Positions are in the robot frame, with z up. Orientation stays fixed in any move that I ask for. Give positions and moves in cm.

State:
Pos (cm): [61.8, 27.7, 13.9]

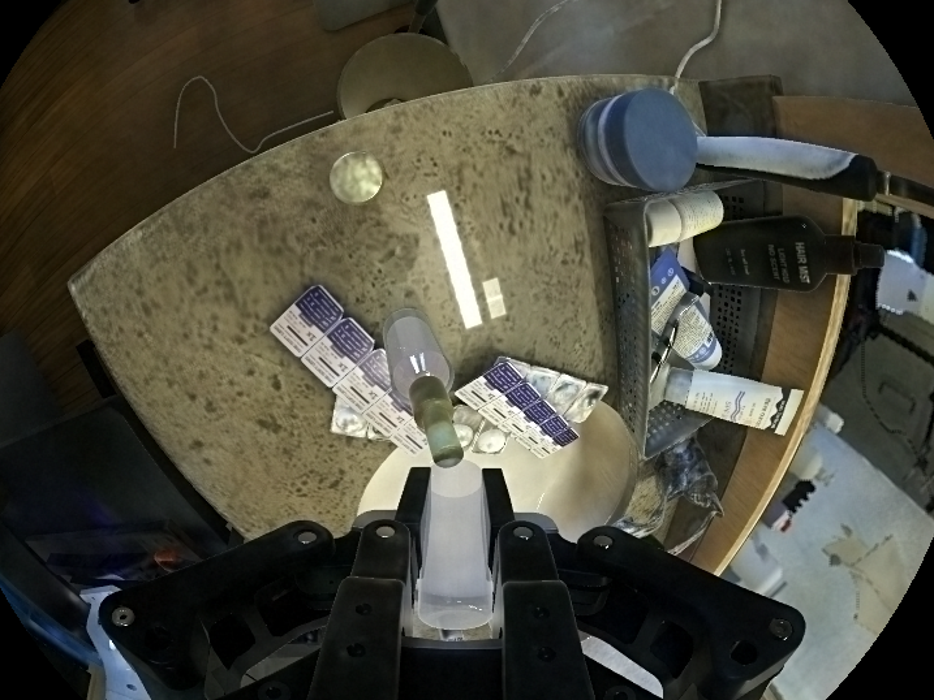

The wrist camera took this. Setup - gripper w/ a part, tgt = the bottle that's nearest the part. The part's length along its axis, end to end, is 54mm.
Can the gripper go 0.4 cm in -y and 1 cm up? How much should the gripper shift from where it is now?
[0.0, -0.4, 1.0]

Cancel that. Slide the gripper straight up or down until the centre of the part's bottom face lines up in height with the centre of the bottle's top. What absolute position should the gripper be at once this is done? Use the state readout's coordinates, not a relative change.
[61.8, 27.7, 12.9]
